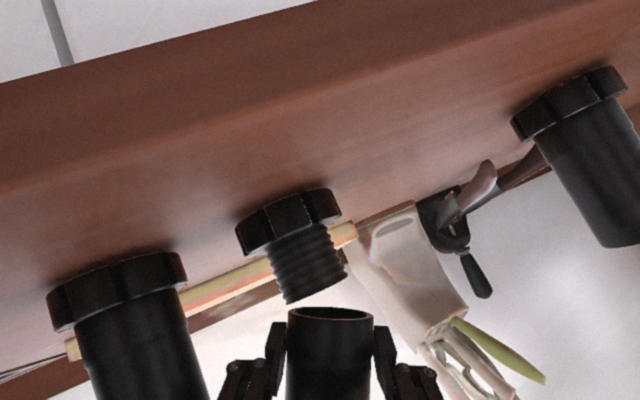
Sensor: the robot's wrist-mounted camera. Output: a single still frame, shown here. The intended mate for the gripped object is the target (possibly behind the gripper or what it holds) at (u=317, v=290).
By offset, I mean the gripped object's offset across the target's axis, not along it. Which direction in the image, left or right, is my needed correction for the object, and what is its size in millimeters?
Left, 1.9 mm

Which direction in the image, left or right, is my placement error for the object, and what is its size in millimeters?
Right, 1.9 mm

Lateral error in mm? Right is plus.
1.9 mm

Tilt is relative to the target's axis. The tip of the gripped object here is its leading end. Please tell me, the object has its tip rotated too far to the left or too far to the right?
Too far to the right.

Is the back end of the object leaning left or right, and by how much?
Left, 26.5°

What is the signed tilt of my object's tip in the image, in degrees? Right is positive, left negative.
26.5°

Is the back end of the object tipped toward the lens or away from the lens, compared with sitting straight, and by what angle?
Away from the lens, 2.5°
